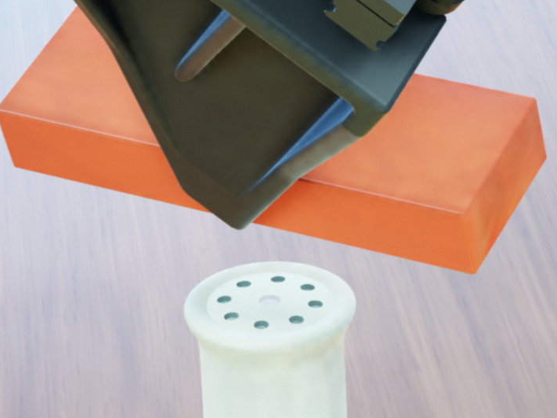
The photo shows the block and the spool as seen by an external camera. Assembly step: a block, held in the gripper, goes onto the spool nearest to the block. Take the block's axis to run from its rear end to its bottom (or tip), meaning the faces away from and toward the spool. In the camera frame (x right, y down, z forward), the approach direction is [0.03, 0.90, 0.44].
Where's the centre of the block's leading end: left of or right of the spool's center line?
Right

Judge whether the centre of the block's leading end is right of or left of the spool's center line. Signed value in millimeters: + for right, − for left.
2

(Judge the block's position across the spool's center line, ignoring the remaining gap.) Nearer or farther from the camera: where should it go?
farther

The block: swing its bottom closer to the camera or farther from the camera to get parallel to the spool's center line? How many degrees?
15° closer

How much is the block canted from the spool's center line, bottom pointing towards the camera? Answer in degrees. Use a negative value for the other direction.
-15

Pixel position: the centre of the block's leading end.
(275, 162)

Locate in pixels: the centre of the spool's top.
(269, 300)

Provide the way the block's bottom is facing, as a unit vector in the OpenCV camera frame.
[0.18, 0.73, 0.66]

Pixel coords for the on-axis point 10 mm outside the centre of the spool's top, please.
(266, 248)

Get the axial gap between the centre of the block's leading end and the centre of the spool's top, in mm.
29

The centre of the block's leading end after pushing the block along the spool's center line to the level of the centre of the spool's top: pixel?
(282, 313)

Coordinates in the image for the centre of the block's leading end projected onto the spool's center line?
(261, 150)
